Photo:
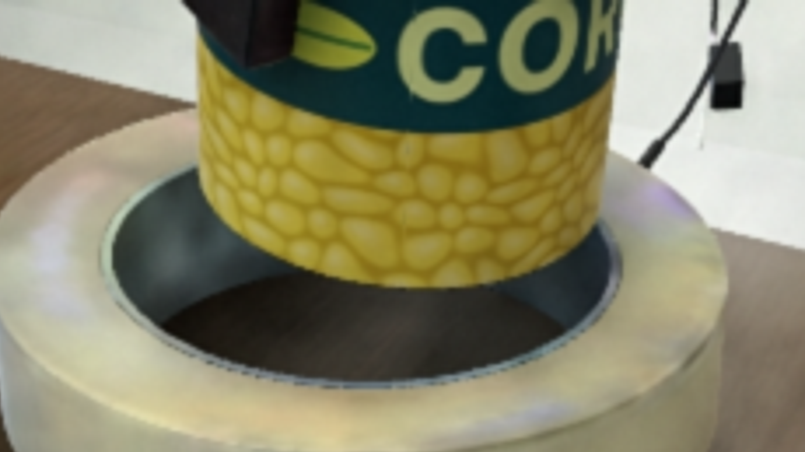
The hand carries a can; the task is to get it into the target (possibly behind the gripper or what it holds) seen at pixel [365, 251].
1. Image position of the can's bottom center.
[403, 179]

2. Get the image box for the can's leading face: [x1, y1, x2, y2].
[198, 80, 600, 291]

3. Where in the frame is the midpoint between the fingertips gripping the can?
[421, 9]

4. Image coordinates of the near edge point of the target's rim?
[364, 382]

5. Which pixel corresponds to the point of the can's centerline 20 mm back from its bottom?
[409, 67]

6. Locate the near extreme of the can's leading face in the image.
[404, 291]

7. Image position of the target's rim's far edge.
[366, 140]

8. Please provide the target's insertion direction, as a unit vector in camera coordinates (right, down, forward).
[-0.11, 0.79, 0.61]

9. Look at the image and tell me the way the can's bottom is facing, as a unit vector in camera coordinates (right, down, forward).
[-0.16, 0.74, 0.65]

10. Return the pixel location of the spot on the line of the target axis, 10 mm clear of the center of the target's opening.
[365, 193]

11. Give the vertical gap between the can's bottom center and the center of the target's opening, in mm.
4.8

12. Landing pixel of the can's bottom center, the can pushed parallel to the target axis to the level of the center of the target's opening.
[403, 206]

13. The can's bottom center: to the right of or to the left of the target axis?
Right

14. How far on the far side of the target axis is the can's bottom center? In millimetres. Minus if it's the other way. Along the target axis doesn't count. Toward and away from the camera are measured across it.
15.3

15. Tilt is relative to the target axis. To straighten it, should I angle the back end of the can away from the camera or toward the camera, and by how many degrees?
Away from the camera, 4 degrees

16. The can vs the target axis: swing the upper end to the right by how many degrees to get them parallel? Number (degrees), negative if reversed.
-2
